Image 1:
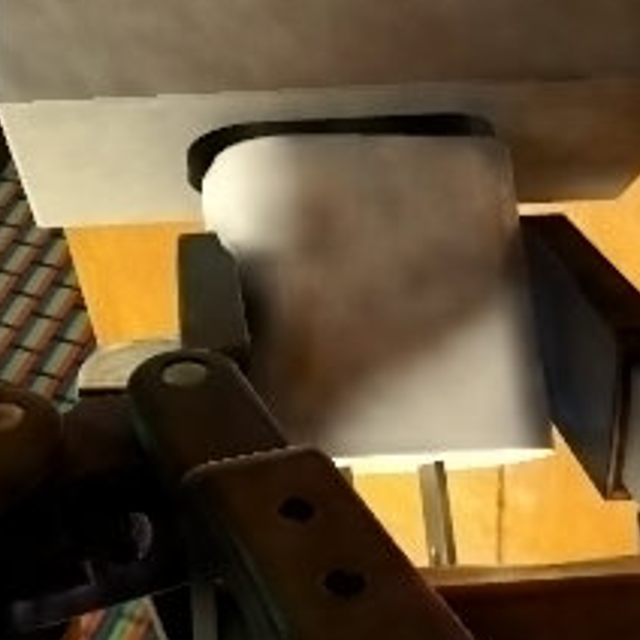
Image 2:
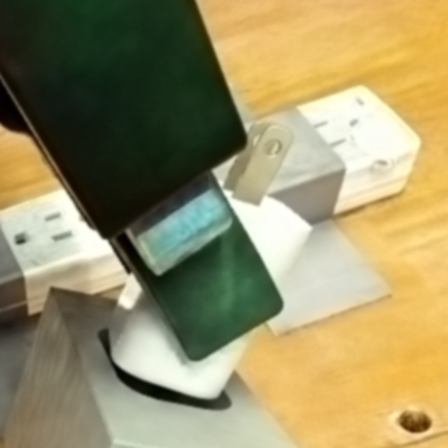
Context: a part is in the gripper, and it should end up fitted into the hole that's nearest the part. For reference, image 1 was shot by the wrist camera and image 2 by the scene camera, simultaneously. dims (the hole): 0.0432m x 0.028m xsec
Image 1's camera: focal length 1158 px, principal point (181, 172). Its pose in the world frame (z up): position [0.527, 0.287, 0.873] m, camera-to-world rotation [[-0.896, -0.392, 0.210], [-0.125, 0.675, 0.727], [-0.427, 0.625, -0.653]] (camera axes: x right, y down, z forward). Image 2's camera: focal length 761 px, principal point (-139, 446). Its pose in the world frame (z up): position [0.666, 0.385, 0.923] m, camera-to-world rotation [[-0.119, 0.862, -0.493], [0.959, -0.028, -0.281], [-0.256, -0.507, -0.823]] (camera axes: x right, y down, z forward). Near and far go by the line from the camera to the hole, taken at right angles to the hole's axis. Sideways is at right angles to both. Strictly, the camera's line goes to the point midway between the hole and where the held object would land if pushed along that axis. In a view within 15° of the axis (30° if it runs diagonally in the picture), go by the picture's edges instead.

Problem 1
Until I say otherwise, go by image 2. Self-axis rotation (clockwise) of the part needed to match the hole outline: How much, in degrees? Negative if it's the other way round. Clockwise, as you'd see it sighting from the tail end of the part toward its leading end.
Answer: -10.2

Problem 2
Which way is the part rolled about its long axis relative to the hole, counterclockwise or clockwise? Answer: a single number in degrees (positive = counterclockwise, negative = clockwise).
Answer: -10.2

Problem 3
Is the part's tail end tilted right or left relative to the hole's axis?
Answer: Right

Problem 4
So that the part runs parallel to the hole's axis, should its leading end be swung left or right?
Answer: Right

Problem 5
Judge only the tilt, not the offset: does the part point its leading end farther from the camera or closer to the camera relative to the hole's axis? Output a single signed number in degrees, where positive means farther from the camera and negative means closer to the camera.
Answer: -1.9

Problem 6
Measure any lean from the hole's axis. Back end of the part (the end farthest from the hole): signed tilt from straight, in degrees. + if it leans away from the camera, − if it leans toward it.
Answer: 1.9°

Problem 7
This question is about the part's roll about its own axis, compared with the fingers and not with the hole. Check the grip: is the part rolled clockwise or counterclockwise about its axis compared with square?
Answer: Clockwise

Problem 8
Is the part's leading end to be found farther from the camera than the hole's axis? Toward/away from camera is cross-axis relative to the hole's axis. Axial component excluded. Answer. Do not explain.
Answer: Yes

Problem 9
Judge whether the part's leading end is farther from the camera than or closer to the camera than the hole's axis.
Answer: Farther

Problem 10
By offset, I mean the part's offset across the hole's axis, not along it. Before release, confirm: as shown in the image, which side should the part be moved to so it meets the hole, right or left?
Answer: Right

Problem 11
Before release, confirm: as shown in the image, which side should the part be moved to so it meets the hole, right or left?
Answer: Right
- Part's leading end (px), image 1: (352, 168)
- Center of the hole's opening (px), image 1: (336, 159)
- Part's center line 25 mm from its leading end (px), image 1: (371, 341)
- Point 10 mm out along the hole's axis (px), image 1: (343, 224)
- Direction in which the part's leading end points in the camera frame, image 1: [-0.06, -0.95, 0.32]
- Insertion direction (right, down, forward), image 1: [-0.05, -0.92, 0.39]
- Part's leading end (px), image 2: (159, 356)
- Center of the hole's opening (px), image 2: (160, 365)
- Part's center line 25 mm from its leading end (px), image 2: (205, 264)
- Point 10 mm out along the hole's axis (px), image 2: (175, 330)
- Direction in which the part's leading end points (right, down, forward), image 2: [-0.24, 0.83, 0.51]
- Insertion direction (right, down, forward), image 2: [-0.17, 0.84, 0.52]
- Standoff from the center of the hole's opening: 2 mm
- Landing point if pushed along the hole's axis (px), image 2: (157, 362)
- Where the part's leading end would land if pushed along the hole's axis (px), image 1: (351, 158)
